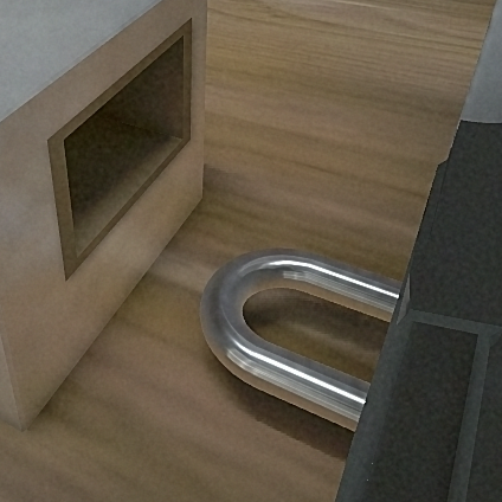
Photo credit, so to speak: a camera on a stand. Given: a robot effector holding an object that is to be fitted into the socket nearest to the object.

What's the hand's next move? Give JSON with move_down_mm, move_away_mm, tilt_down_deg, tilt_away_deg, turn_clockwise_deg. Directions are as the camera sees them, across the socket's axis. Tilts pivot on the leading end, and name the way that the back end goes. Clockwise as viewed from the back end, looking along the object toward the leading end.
{"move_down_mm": -22.6, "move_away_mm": -14.0, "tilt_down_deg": 1, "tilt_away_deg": 0, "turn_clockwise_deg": 0}
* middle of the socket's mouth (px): (133, 139)
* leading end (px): (207, 285)
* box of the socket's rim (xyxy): [63, 35, 183, 258]
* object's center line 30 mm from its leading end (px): (363, 344)
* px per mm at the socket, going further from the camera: 2.2
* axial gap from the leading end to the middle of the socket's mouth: 19 mm
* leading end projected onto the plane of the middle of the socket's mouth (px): (125, 253)
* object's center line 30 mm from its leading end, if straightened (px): (363, 345)
